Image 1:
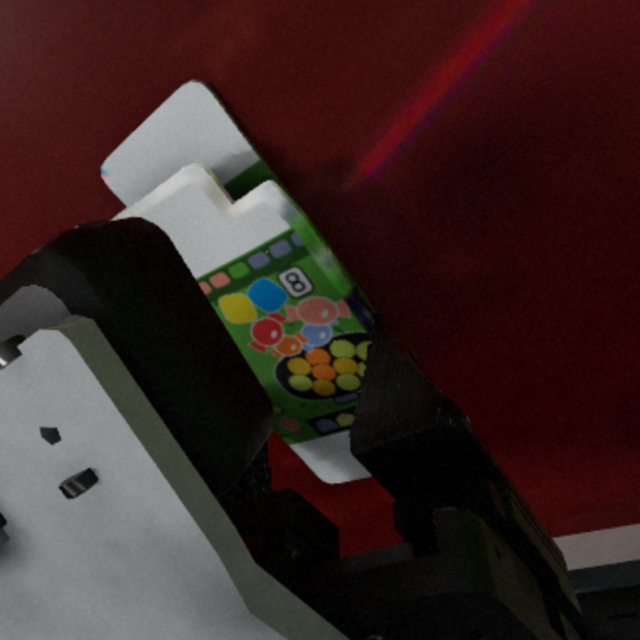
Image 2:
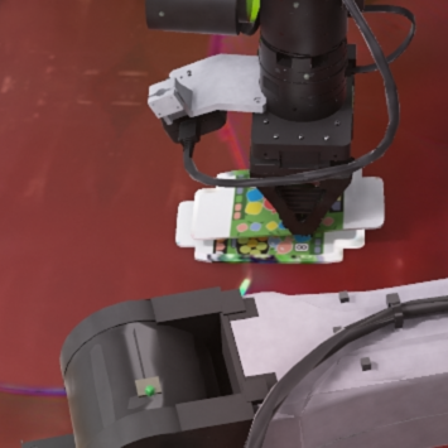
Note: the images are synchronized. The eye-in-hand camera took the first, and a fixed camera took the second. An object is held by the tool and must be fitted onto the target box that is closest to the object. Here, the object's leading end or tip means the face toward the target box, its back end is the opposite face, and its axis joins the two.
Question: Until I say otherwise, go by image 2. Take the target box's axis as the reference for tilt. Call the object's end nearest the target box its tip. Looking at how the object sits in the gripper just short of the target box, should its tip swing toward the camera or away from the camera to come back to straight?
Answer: Its tip should swing 5° toward the camera.

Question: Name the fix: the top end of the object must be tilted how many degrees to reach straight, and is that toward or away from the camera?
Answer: 5 degrees away from the camera

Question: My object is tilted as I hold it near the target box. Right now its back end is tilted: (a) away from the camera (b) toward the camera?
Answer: b

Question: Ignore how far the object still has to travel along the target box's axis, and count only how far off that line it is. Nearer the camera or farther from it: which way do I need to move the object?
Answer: Nearer the camera.

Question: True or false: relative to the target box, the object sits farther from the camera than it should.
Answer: True

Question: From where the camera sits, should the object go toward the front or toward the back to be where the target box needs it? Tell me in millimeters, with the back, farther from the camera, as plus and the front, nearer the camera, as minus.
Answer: -6.6 mm

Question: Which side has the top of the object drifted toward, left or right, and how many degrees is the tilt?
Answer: Left, 6°

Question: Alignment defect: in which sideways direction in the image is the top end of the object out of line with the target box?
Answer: Left

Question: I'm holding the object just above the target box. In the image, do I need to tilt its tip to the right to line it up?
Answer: No

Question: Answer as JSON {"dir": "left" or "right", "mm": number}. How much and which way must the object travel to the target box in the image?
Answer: {"dir": "left", "mm": 13.3}
